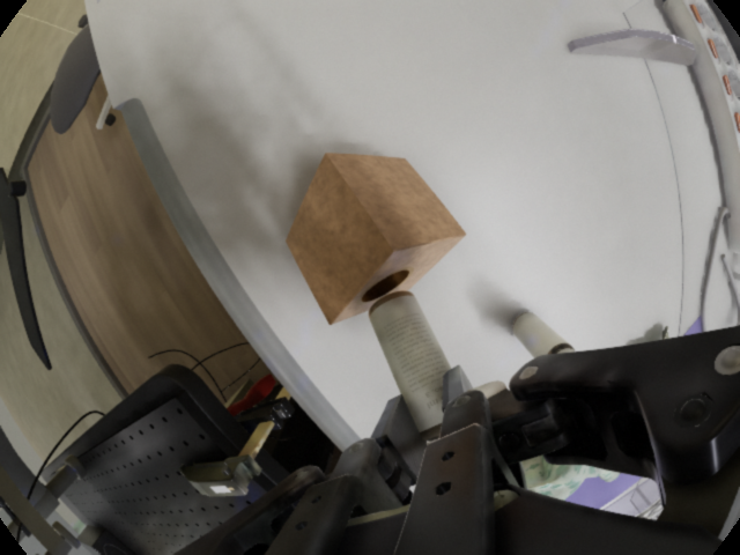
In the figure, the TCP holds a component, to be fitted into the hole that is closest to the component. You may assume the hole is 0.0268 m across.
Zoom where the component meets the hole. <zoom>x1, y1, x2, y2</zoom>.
<zoom>290, 210, 530, 450</zoom>
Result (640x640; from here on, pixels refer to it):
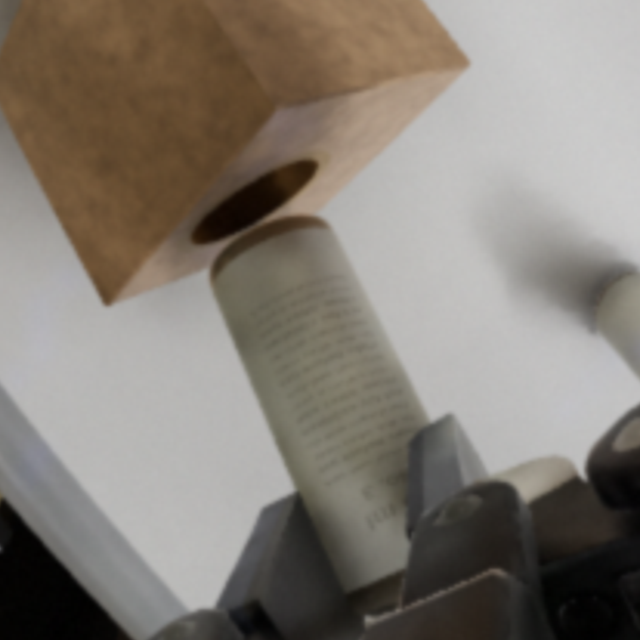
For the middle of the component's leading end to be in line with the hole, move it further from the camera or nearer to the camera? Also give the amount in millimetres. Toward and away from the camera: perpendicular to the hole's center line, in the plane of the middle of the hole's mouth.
Hard to tell from this view: somewhere between 6.0 mm nearer and 4.0 mm further. A closer look or another angle would help.
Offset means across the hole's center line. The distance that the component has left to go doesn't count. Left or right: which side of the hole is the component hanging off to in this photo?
left
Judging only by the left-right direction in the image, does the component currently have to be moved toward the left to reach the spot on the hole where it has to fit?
No
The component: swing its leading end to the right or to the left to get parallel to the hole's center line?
Left
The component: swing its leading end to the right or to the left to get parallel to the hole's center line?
Left
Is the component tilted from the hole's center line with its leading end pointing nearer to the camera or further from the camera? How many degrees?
14.0° further
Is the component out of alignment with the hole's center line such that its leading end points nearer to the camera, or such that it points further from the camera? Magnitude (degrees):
14.0° further
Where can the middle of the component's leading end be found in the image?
(268, 249)
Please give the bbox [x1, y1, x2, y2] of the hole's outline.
[190, 159, 318, 245]
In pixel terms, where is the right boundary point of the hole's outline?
(318, 163)
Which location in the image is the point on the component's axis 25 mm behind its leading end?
(326, 374)
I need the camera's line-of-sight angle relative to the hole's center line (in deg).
75.8
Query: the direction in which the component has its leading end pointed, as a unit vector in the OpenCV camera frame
[-0.35, -0.78, 0.51]
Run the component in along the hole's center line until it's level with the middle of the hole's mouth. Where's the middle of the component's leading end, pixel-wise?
(243, 209)
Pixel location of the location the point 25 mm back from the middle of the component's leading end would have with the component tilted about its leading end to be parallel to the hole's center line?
(343, 371)
